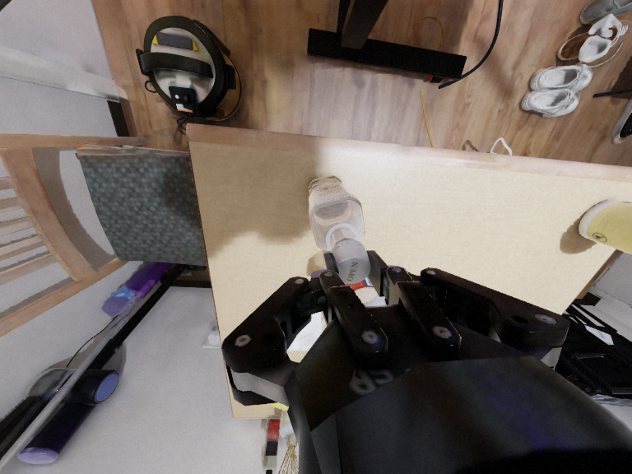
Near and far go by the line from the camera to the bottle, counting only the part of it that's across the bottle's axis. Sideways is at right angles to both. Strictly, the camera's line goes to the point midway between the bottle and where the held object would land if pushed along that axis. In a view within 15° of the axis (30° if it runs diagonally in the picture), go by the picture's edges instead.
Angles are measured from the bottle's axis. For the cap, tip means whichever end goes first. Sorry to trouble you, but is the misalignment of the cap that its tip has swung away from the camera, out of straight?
No
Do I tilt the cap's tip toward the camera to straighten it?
No.
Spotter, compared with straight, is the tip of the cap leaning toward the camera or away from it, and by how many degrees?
Toward the camera, 10°
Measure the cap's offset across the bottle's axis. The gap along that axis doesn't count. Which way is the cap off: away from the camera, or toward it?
away
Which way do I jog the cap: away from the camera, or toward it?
toward
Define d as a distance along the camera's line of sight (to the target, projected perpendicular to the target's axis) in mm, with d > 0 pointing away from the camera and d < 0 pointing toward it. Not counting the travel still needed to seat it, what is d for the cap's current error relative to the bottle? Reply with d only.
2.7
